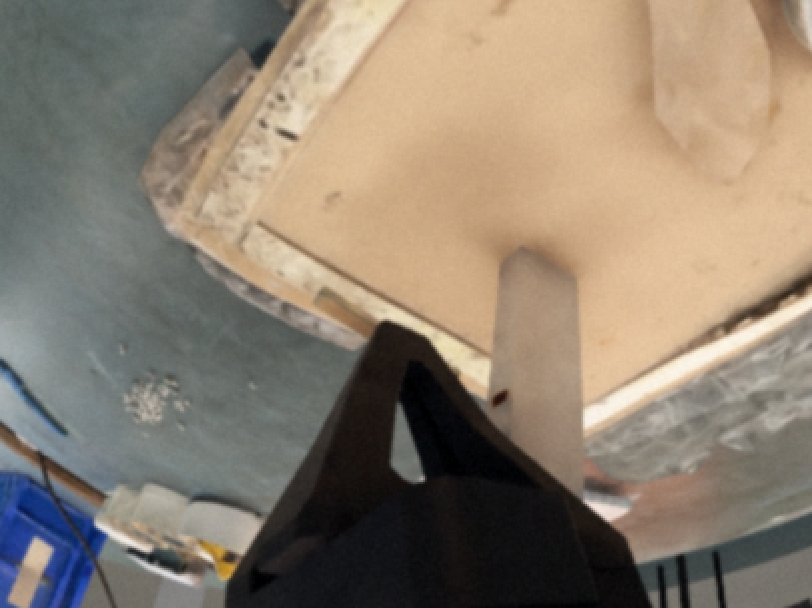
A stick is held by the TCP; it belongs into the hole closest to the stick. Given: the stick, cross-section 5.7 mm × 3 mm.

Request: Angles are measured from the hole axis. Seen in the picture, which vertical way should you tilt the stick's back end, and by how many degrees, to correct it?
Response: Down, 5°
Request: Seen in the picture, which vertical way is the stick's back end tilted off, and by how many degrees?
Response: Up, 5°
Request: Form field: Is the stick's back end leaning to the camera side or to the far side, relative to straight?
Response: The back end leans 5° to the far side.
